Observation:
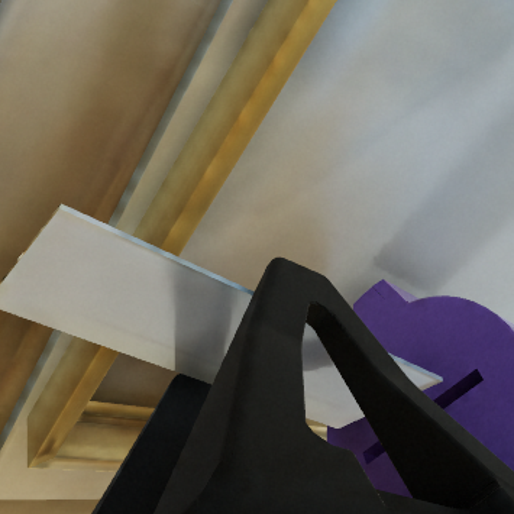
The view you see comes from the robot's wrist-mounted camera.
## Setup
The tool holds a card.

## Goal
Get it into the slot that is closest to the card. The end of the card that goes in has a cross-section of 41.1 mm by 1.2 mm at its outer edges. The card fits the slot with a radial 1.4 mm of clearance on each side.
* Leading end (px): [387, 405]
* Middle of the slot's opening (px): [420, 418]
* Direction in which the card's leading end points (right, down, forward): [0.76, 0.43, 0.49]
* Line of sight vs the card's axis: 51°
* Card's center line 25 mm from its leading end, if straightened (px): [322, 383]
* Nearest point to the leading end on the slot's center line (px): [388, 407]
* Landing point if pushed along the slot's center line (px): [418, 415]
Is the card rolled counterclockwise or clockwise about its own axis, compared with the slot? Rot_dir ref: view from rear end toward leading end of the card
Clockwise
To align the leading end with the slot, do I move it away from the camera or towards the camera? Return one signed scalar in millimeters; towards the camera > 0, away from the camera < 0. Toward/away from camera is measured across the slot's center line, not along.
1
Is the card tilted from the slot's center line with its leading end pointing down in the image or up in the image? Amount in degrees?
2° down
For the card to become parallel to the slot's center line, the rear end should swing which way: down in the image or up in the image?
Down
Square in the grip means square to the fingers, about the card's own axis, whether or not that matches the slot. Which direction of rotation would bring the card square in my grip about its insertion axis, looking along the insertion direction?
Counterclockwise
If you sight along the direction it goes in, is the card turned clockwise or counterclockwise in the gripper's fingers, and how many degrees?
Clockwise, 16 degrees
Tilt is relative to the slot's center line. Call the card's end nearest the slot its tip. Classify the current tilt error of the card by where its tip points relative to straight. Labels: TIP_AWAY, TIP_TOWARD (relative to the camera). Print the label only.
TIP_TOWARD
